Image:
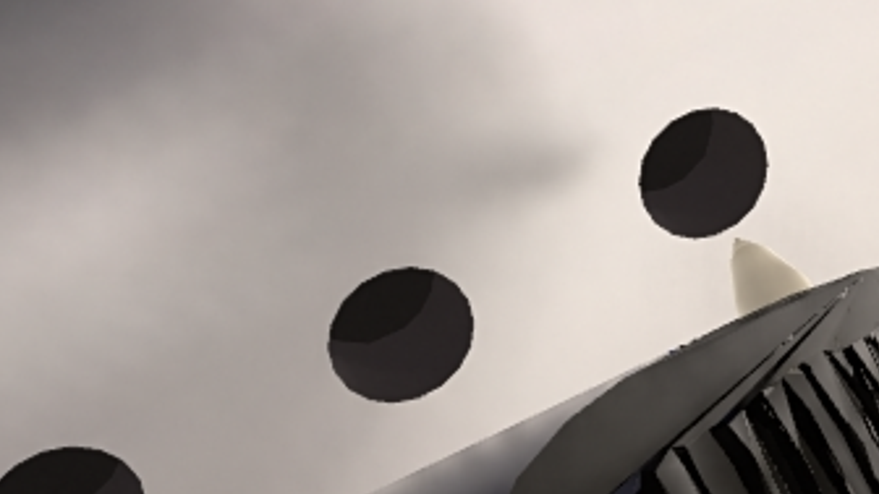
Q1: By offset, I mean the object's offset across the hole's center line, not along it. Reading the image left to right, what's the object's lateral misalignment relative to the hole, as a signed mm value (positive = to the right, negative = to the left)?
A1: -3.6 mm

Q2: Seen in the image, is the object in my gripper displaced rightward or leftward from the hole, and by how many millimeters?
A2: Leftward, 3.6 mm

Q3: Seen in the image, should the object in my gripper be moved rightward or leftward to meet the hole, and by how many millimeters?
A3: Rightward, 3.6 mm

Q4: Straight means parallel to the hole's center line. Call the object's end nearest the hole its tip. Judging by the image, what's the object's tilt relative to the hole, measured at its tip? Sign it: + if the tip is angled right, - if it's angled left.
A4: 9°

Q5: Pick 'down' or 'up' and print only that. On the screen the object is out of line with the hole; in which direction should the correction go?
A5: down

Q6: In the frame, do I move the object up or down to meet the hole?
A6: down
